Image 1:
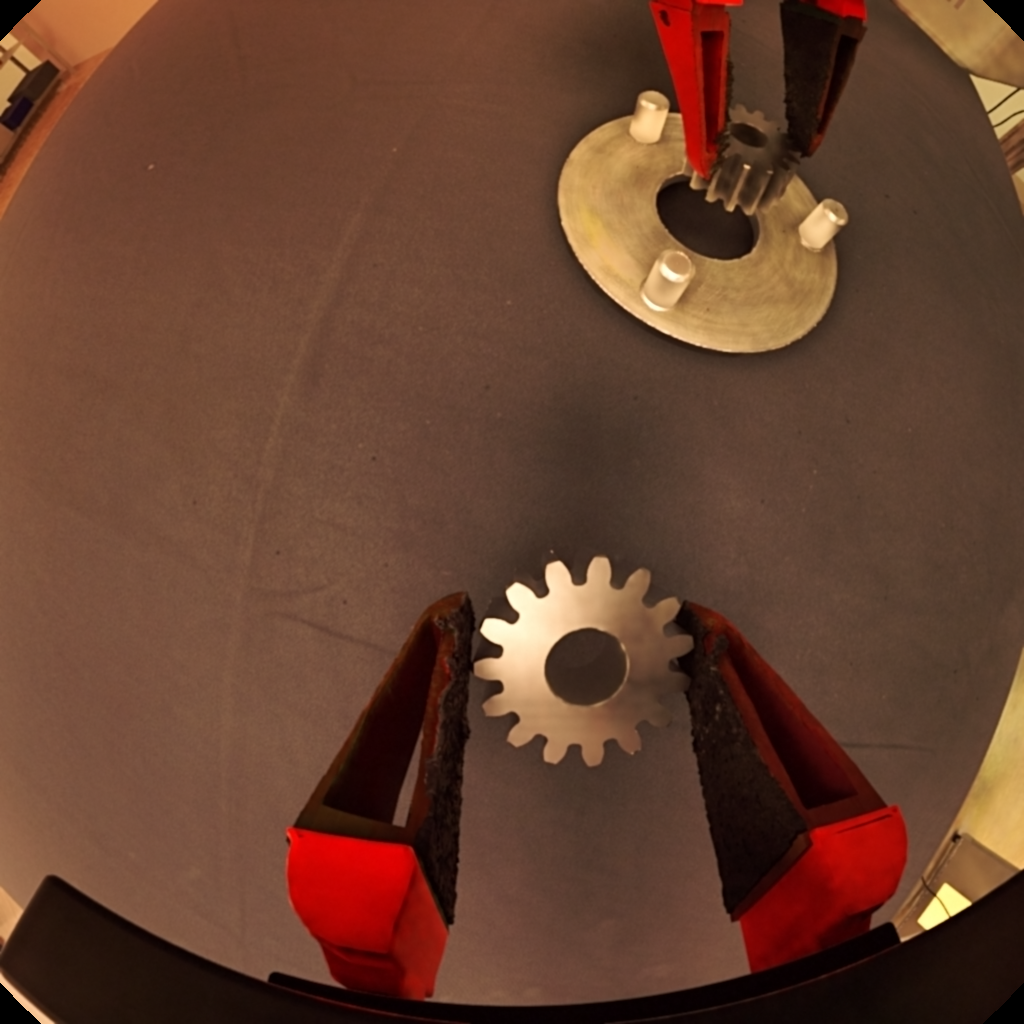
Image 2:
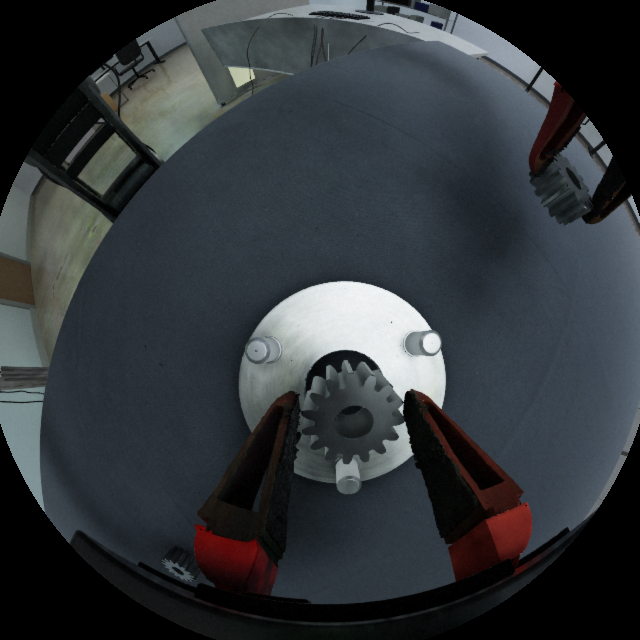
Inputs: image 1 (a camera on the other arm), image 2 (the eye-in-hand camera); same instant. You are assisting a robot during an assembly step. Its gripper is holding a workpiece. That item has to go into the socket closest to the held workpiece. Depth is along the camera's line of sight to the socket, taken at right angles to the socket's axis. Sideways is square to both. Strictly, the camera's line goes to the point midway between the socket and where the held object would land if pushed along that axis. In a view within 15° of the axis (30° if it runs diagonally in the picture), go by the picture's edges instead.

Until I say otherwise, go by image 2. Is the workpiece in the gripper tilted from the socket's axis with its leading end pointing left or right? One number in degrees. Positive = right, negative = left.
-1
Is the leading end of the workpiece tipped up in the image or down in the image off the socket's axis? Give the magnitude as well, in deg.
7° up
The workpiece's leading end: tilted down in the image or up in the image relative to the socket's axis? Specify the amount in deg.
7° up
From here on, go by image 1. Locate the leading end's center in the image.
(731,178)
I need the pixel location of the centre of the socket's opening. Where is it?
(709,213)
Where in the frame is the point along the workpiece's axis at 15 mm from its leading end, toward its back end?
(741,152)
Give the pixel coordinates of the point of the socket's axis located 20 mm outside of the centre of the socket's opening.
(724,188)
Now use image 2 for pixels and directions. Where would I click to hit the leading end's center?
(348,400)
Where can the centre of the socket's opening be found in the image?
(345,390)
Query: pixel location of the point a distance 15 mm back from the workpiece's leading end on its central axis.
(351,413)
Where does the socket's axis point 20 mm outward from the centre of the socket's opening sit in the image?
(347,398)
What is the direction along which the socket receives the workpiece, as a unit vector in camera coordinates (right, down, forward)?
[0.04, 0.10, 0.99]
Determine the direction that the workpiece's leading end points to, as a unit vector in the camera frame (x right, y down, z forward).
[0.03, -0.02, 1.00]
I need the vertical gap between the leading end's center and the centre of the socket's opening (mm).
28
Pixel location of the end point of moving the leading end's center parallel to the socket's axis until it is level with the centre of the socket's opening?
(344,390)
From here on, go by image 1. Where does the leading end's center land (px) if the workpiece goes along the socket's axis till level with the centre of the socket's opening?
(710,213)
